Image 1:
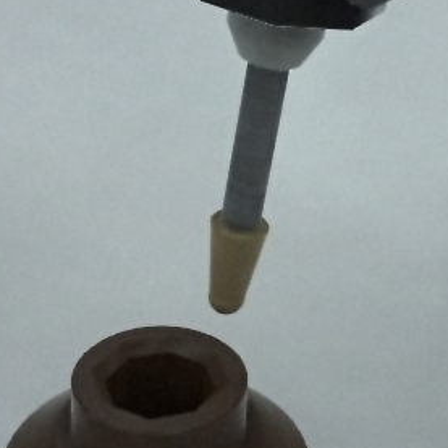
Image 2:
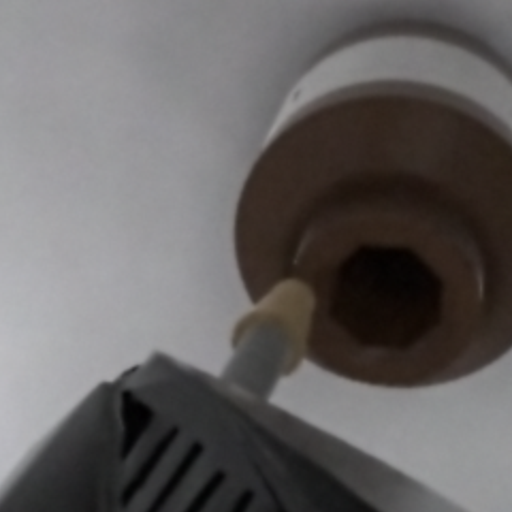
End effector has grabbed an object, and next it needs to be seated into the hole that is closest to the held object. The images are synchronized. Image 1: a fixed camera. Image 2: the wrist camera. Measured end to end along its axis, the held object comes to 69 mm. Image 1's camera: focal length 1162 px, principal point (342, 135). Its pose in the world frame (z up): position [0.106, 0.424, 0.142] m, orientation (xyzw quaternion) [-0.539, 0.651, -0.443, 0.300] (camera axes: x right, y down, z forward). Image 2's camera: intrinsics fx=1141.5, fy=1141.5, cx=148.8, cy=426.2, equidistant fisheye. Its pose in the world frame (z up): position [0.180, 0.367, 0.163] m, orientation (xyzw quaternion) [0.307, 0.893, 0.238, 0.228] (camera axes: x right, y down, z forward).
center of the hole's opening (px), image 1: (160, 375)
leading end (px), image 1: (224, 311)
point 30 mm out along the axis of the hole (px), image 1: (166, 162)
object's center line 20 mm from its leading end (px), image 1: (248, 174)
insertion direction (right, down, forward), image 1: [-0.09, 0.90, 0.43]
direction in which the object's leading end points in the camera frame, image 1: [-0.19, 0.89, 0.40]
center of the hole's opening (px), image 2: (383, 304)
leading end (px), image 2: (297, 293)
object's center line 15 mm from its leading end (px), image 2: (263, 353)
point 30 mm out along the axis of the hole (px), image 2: (353, 462)
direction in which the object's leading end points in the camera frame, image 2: [0.33, -0.48, 0.81]
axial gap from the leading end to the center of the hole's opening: 0.6 cm
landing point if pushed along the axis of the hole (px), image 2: (304, 269)
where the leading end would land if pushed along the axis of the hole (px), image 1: (222, 348)

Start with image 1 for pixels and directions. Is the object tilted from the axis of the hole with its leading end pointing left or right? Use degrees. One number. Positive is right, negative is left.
-6

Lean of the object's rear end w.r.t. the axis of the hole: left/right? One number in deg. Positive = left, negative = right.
-6

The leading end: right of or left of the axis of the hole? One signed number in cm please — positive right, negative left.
0.8

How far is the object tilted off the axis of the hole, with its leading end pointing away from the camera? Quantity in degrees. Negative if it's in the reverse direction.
-1

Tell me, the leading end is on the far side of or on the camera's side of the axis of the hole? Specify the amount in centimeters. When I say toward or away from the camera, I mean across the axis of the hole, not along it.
0.6 cm to the far side

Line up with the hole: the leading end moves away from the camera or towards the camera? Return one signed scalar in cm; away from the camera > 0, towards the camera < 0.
-0.6

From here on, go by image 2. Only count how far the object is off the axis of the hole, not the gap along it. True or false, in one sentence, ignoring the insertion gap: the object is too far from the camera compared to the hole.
False, it is not too far from the camera.

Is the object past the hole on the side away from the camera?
No

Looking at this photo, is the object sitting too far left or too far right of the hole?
It's sitting too far left.

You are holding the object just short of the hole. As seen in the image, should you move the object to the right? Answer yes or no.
Yes
